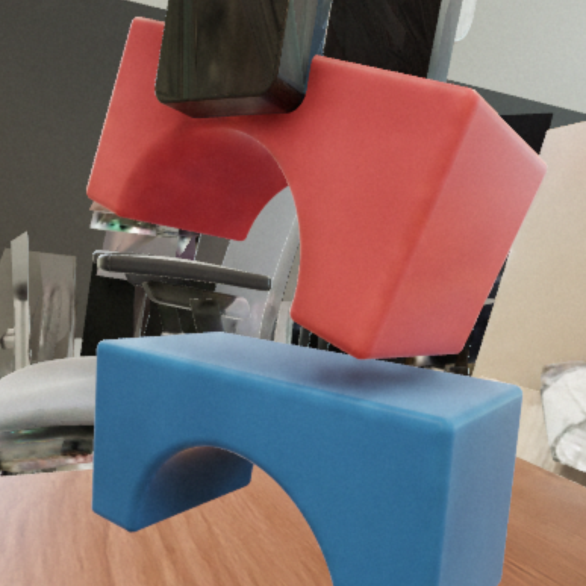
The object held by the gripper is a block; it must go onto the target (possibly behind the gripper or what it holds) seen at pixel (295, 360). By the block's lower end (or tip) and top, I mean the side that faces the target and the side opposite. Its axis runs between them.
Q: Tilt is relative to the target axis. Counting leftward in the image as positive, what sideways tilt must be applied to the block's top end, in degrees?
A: 16°

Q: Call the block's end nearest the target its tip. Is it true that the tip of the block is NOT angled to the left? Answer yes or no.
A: no

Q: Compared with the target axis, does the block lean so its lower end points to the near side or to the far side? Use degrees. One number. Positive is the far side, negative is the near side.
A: 9

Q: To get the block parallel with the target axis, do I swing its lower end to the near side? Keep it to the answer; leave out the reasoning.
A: Yes

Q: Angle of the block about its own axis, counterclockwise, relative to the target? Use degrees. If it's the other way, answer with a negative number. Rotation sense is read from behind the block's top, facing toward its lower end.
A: -2

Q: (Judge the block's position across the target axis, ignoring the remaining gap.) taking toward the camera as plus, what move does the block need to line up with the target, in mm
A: +5.6 mm

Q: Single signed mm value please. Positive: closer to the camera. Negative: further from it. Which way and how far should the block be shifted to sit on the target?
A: 5.6

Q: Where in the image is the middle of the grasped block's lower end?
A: (261, 272)

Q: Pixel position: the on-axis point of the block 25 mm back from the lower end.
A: (317, 114)

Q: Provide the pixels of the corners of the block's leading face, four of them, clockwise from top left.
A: (81, 196), (211, 225), (461, 357), (359, 364)

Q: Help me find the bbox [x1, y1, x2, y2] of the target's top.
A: [92, 330, 527, 423]

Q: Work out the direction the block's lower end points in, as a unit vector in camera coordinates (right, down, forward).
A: [-0.35, 0.90, 0.24]

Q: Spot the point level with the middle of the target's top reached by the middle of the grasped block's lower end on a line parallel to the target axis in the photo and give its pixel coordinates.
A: (255, 352)

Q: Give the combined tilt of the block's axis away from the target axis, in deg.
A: 19°
